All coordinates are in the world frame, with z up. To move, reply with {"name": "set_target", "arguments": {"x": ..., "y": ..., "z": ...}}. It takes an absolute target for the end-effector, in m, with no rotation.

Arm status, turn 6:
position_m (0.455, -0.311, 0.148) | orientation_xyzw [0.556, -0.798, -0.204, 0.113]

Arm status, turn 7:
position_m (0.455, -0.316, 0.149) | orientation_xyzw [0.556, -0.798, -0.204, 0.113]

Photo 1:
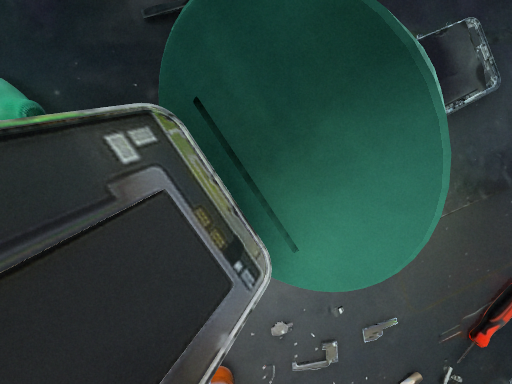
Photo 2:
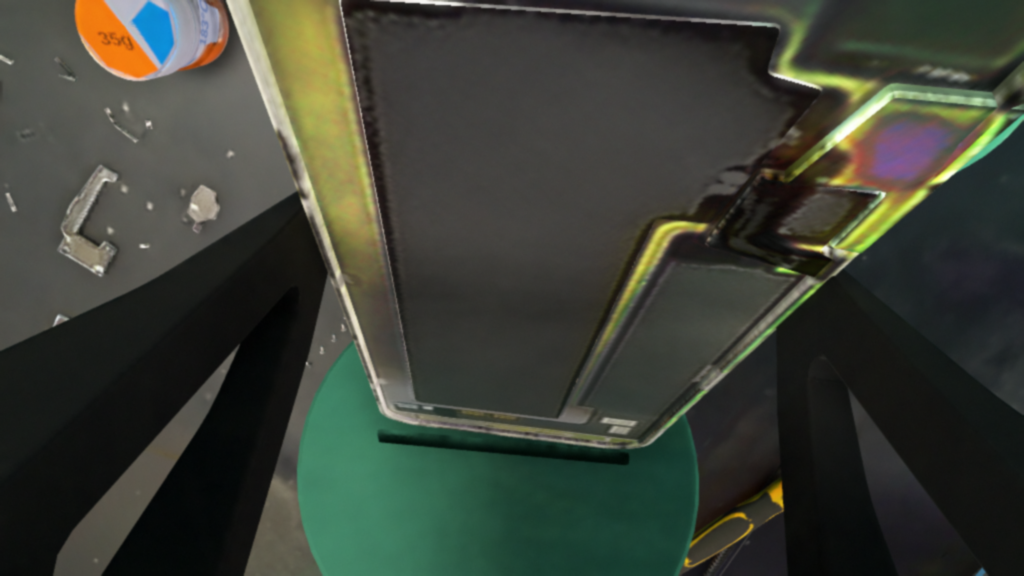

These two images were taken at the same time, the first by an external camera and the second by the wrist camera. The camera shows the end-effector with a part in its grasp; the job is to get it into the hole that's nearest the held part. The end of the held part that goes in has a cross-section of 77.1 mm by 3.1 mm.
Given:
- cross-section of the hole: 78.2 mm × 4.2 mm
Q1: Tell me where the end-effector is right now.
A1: (0.455, -0.316, 0.149)

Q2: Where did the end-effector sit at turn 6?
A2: (0.455, -0.311, 0.148)
